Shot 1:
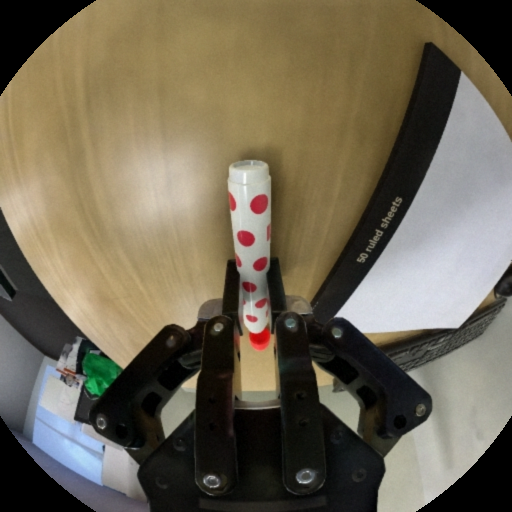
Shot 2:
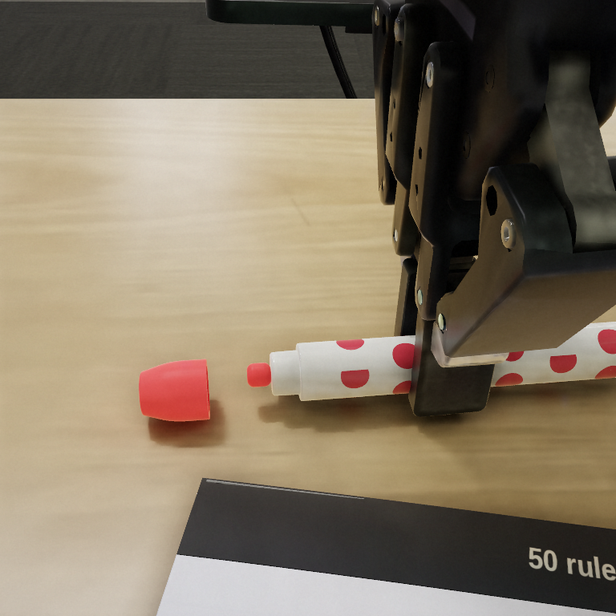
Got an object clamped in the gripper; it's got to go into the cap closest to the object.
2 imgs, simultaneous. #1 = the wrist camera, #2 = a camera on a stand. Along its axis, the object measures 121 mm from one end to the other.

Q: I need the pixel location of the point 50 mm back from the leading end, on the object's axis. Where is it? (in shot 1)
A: (254,289)

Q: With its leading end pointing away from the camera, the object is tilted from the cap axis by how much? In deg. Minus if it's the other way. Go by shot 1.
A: 0

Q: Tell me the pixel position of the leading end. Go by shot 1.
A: (256,330)

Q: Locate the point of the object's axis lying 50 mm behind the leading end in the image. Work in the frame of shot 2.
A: (415,363)

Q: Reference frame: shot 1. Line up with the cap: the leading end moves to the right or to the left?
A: right

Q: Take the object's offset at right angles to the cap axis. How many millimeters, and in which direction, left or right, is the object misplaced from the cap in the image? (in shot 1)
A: 2 mm, left

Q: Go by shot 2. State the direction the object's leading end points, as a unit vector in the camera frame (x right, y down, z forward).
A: [-0.99, 0.06, -0.09]

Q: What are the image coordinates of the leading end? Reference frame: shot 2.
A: (246,375)

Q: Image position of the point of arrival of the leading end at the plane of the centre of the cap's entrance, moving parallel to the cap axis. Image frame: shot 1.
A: (256,337)

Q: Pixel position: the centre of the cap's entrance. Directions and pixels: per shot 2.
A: (207,389)

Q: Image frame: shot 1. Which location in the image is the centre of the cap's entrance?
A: (259,335)

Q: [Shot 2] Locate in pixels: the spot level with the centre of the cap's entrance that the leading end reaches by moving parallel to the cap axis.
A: (207,378)

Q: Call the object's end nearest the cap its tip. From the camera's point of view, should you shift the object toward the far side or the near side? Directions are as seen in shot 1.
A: The far side

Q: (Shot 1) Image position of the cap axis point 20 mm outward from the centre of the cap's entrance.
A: (259,322)

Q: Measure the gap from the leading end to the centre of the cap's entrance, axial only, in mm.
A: 11 mm

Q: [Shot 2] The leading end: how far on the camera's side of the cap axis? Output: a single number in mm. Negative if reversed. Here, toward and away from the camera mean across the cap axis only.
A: 0

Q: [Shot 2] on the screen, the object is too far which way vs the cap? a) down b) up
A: b
